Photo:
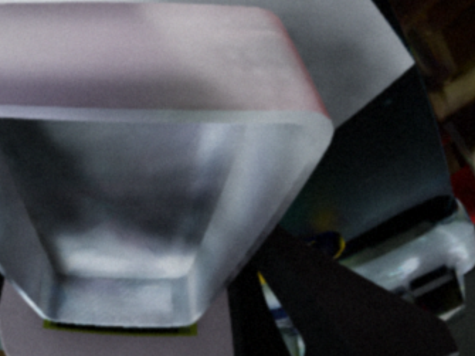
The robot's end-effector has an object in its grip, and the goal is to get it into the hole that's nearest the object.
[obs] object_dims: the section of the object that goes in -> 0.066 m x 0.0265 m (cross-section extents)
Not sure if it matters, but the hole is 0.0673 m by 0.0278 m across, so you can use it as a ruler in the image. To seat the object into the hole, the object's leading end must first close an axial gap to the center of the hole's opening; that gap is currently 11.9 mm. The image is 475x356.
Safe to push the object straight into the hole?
Not yet. Swing the object's rear end 3.3 degrees right and 2.3 degrees away from the camera, pivoting on its leading end. Shift the object 1.9 mm right. Then push it straight in.
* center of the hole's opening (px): (121, 306)
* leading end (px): (119, 300)
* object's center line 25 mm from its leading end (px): (118, 285)
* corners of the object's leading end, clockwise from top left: (58, 270), (183, 275), (185, 326), (51, 321)
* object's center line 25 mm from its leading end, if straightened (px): (122, 283)
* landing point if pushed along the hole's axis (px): (117, 306)
